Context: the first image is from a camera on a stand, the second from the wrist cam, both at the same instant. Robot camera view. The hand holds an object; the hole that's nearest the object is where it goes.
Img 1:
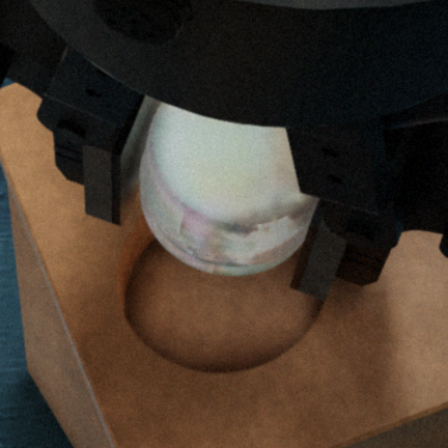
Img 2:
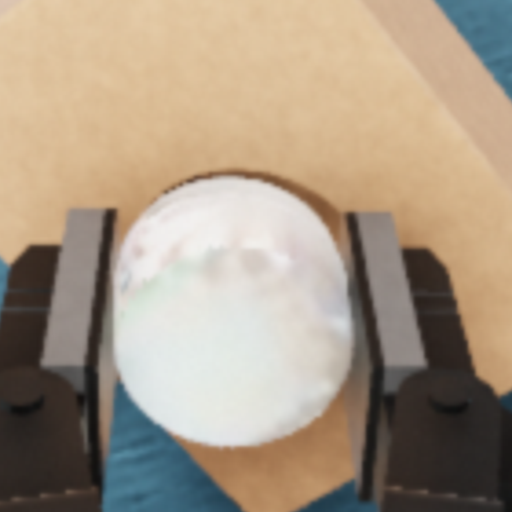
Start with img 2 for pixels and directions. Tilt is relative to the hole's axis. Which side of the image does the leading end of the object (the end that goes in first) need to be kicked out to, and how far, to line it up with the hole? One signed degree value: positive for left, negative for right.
-9.7°

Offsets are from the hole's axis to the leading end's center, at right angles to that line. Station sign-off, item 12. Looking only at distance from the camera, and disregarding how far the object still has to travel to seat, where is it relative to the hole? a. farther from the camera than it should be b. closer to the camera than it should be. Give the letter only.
b

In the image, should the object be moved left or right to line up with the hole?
Right

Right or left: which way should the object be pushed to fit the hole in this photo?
It should be pushed to the right.

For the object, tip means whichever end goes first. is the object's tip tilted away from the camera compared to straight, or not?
yes

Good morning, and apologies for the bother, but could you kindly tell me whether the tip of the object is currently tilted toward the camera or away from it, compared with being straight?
Away
